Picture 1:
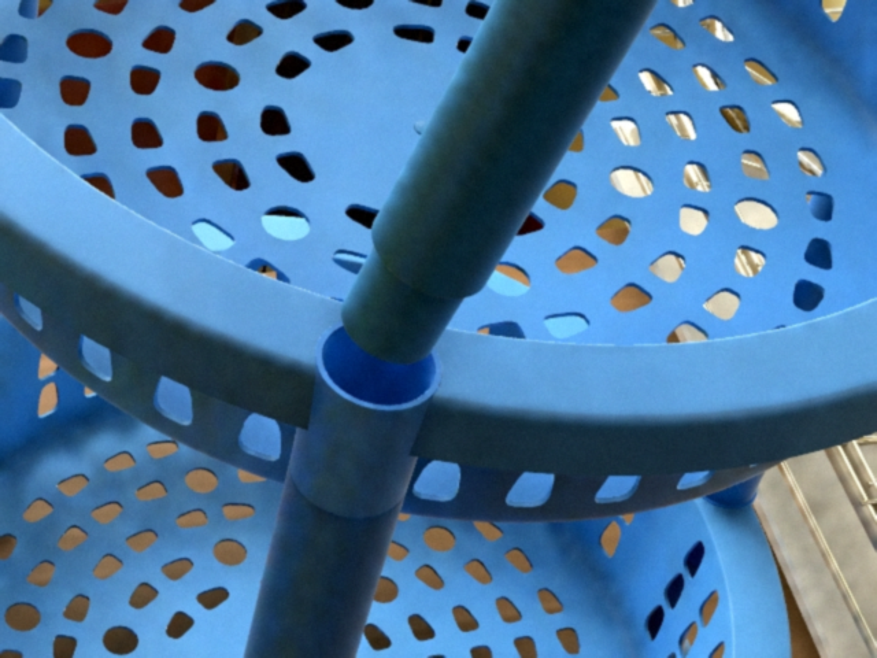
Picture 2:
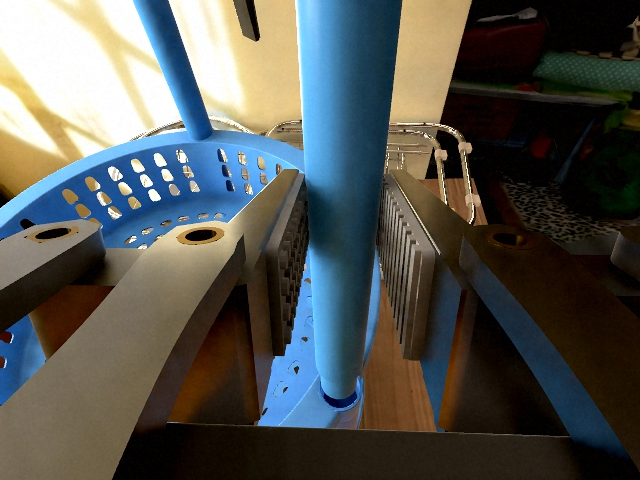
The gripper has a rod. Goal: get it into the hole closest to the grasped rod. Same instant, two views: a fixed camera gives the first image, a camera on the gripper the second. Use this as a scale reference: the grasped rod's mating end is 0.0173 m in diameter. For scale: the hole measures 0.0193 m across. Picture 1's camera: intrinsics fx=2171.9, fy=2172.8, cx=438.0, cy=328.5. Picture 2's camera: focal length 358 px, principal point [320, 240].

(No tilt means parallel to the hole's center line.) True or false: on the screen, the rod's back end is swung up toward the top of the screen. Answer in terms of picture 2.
True
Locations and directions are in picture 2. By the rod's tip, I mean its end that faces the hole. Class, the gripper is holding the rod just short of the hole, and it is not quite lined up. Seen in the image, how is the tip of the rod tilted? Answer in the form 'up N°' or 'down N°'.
down 13°
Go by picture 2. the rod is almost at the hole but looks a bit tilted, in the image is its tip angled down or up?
its tip is angled down.
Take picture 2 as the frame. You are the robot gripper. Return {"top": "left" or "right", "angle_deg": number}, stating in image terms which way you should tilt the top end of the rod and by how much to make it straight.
{"top": "left", "angle_deg": 2}
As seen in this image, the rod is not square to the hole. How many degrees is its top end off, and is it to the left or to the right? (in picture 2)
2 degrees, to the right
